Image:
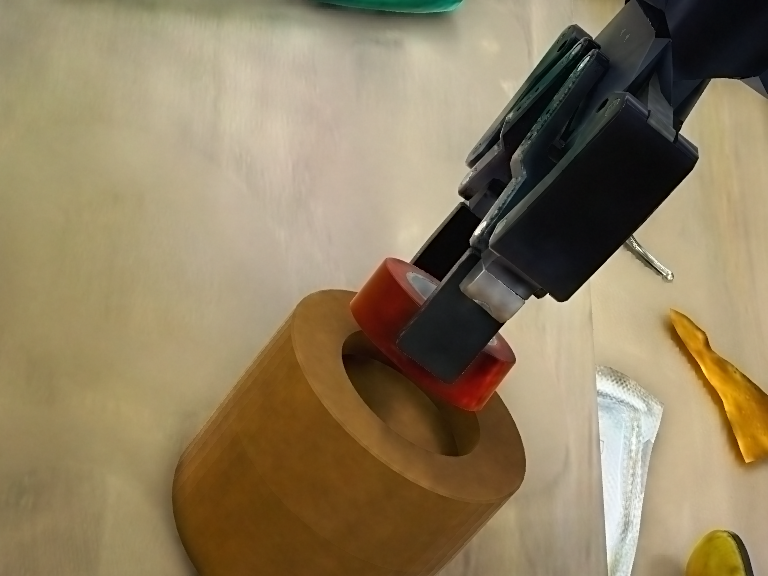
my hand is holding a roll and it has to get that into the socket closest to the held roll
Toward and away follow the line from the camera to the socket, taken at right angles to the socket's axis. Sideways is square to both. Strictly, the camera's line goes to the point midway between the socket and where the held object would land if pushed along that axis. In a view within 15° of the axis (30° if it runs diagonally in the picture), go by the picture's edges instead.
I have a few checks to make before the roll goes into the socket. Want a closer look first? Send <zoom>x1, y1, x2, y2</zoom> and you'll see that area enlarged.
<zoom>270, 210, 570, 510</zoom>
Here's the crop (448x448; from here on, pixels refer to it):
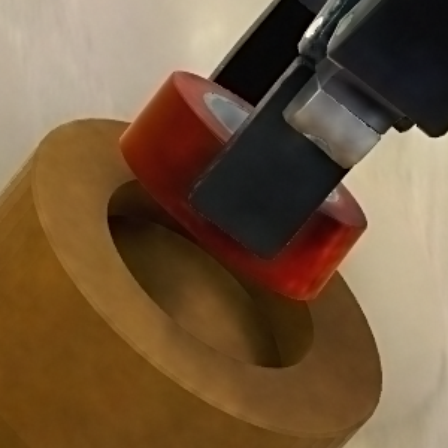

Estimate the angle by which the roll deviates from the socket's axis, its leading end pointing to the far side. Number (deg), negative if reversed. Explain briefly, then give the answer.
Leading end at [216, 218]
10 mm back along its center line: [246, 181]
If it were straight, that would be at [244, 185]
The difference has a component of 5.5 px to the far side
At about 2.14 px/mm, that's 5.5 / 2.14 = 2.6 mm
Its rear end leans asin(2.6 / 10) = 15° that way, so its leading end points to the near side
Answer: -15
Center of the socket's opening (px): [212, 270]
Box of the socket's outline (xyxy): [107, 178, 313, 368]
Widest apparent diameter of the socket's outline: 253 px
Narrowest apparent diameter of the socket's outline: 120 px
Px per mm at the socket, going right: 4.8
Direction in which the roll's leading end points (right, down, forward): [-0.62, 0.76, 0.20]
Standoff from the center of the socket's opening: 10.2 mm
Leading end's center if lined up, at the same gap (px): [240, 238]
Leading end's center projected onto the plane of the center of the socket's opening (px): [188, 250]
